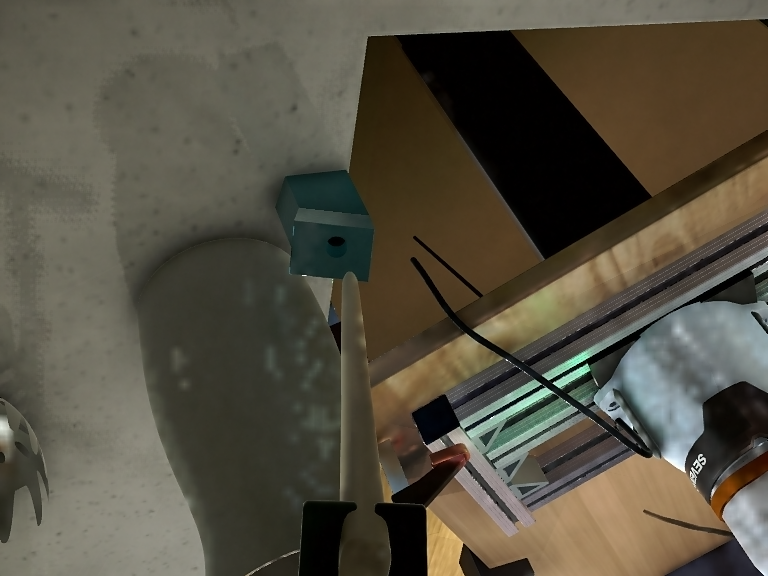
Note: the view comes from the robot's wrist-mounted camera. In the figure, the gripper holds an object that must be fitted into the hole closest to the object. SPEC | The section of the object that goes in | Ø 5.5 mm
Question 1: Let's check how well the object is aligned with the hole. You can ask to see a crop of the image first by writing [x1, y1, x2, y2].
[290, 210, 400, 320]
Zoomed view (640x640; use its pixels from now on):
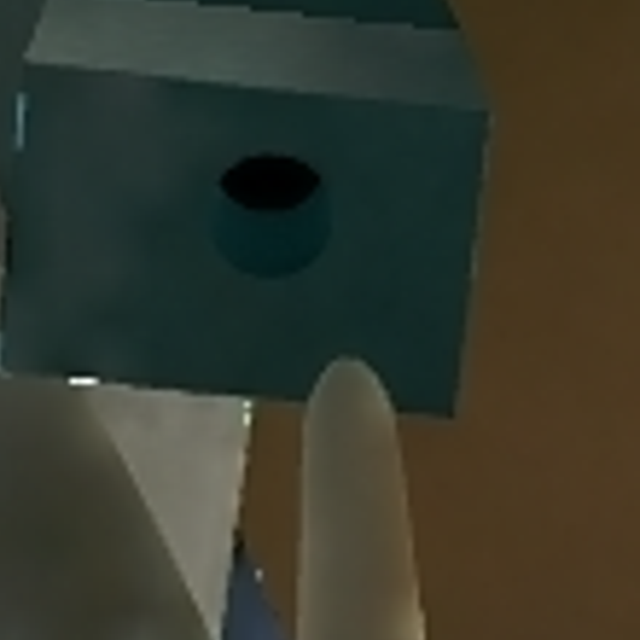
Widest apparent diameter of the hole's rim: 126 px
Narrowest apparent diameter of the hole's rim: 122 px
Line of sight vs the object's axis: 10°
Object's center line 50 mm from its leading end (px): [356, 540]
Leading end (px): [347, 377]
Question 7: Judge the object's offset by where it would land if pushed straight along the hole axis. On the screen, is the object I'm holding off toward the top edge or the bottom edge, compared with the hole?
bottom
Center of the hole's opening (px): [270, 216]
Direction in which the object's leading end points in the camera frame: [-0.05, -0.18, 0.98]
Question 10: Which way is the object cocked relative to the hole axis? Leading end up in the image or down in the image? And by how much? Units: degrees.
0°
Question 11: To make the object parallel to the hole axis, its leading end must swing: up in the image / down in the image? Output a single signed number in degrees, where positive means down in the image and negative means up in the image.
0
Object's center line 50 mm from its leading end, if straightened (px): [365, 547]
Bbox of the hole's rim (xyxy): [208, 154, 332, 277]
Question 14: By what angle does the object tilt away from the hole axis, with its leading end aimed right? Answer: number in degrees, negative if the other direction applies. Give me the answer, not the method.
0
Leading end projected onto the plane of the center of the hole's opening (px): [342, 329]
